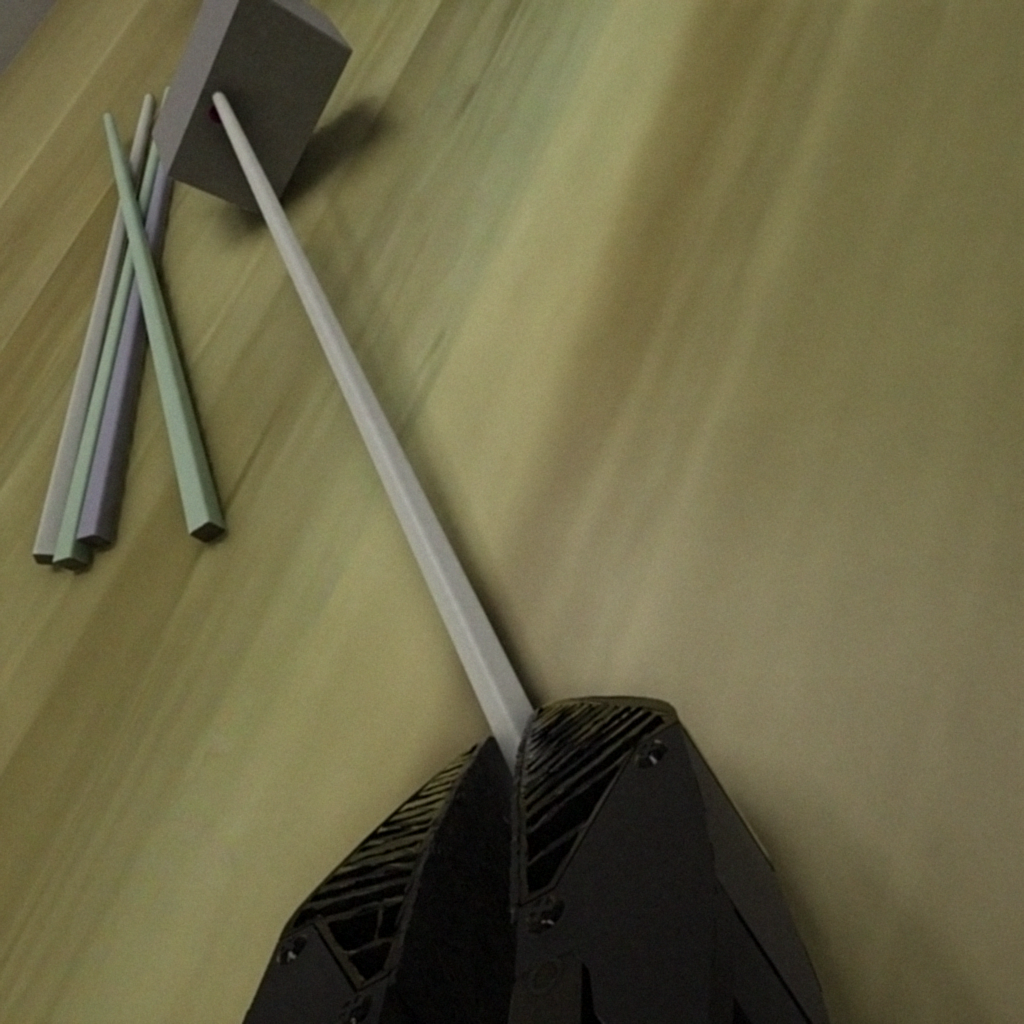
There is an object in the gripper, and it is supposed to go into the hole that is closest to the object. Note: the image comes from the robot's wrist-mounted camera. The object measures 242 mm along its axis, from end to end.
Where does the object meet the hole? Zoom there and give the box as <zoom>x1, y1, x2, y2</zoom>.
<zoom>180, 60, 290, 170</zoom>
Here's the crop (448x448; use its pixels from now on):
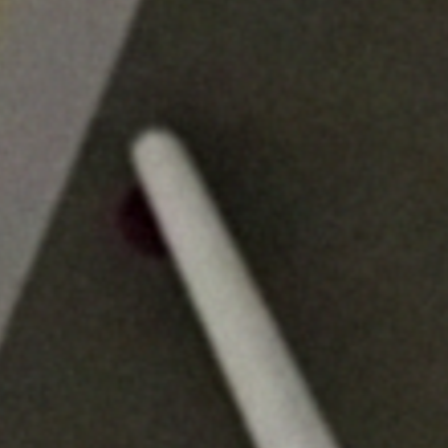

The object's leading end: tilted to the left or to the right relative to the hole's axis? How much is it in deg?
0.4° left

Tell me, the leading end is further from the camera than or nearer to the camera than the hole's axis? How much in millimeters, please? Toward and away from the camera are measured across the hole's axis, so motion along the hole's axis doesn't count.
5.5 mm nearer

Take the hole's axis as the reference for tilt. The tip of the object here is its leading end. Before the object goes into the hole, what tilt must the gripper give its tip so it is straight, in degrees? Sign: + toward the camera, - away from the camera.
-9.0°

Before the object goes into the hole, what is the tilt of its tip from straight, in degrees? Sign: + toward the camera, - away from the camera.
+9.0°

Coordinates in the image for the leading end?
(156, 149)

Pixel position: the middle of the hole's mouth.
(154, 220)

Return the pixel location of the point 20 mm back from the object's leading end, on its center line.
(228, 302)

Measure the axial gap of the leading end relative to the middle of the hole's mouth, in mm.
1.4

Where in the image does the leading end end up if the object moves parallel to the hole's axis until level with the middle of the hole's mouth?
(152, 141)

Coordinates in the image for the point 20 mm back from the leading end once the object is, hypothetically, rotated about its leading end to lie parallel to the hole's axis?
(209, 264)
